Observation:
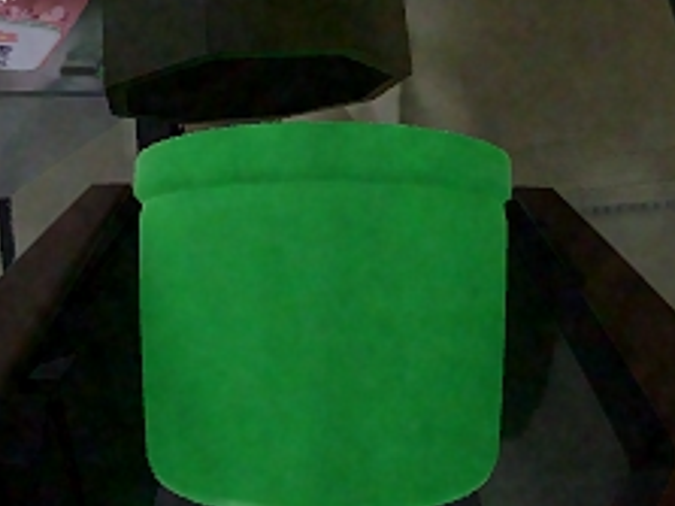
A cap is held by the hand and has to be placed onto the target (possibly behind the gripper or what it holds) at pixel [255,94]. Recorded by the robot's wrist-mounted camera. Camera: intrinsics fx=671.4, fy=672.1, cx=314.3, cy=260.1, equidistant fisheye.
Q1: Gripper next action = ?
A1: Tilt the cap's tail end 6 deg right and 4 deg away from the camera, pivoting on its leading end. Shift the cap 4.8 mm left and 2.2 mm toward the camera. Then push it straight on.
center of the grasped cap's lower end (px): [322, 163]
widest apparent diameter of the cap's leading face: 375 px
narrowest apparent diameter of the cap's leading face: 69 px
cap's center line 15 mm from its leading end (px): [322, 348]
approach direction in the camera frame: [-0.10, -0.99, -0.03]
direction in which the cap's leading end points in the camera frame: [0.00, -1.00, 0.03]
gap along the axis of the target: 5.9 mm
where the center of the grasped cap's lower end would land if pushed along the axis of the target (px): [315, 94]
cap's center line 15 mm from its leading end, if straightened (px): [340, 345]
